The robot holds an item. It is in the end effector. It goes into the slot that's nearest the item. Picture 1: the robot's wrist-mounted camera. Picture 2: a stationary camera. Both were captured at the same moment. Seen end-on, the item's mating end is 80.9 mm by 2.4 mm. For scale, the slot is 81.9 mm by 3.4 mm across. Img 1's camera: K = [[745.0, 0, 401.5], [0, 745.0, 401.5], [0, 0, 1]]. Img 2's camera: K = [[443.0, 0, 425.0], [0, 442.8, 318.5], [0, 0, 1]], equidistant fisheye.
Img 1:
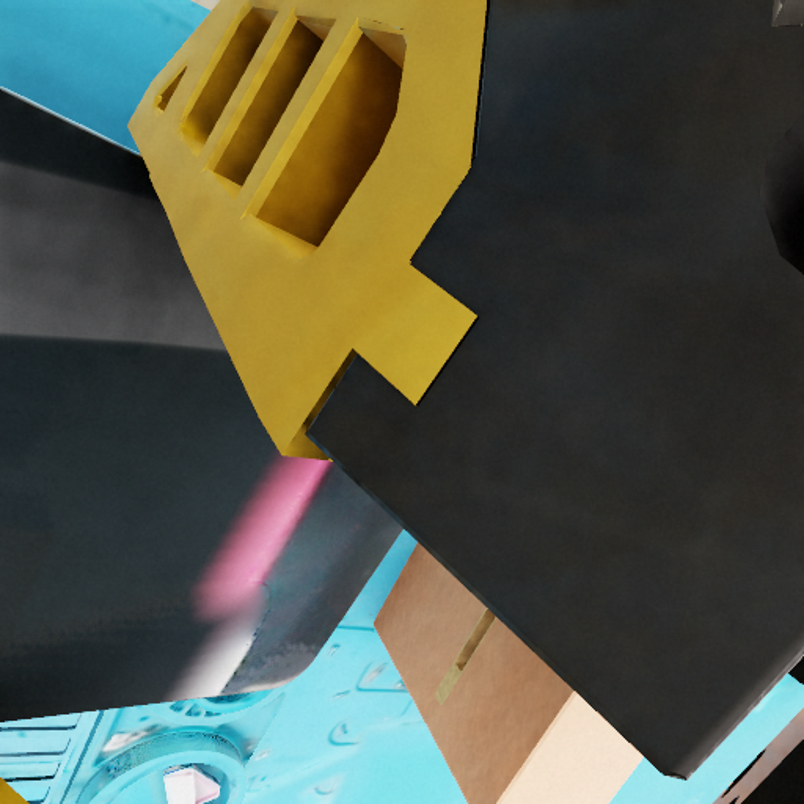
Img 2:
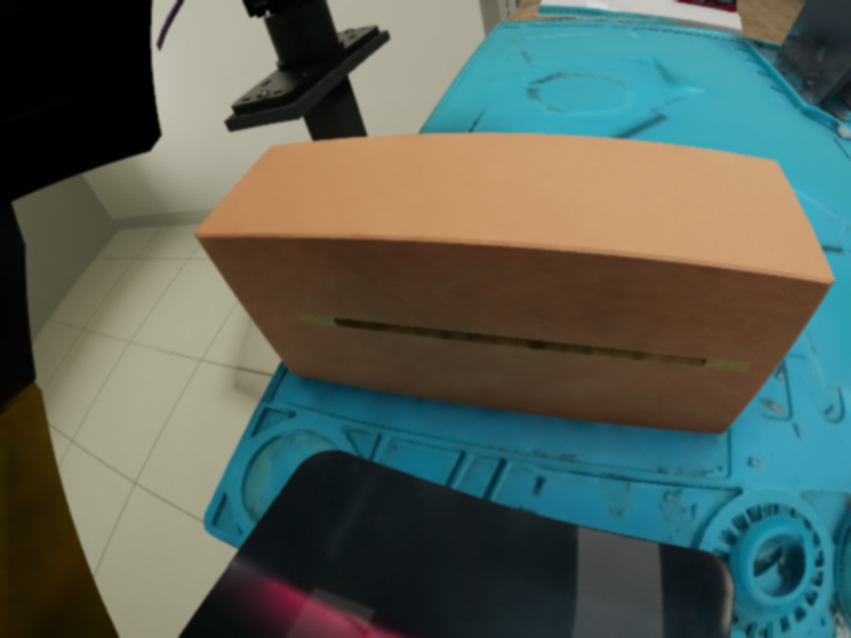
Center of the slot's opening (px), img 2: (511, 342)
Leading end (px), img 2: (517, 508)
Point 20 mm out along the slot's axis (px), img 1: (476, 508)
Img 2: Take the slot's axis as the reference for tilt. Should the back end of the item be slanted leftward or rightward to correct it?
It should be slanted rightward.
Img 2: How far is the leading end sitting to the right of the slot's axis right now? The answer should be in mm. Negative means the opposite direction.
7.0
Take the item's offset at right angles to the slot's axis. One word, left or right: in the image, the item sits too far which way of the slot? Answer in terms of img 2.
right
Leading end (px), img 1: (402, 525)
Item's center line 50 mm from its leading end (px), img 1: (166, 500)
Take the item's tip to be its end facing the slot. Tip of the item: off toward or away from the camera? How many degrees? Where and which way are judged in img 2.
Away, 12°
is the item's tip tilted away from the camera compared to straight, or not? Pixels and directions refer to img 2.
yes
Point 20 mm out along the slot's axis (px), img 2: (492, 430)
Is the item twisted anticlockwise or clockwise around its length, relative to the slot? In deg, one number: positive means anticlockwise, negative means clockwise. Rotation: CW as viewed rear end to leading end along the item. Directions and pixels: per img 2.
-1
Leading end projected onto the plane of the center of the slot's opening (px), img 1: (529, 544)
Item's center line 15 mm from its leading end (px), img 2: (486, 588)
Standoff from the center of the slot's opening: 33.3 mm
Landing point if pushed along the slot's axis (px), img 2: (545, 348)
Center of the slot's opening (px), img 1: (548, 520)
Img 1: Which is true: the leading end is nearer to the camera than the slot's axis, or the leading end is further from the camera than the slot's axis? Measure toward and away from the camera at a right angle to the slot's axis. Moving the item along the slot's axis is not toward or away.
Further
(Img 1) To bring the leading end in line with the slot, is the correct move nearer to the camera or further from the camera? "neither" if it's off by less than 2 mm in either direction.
Nearer
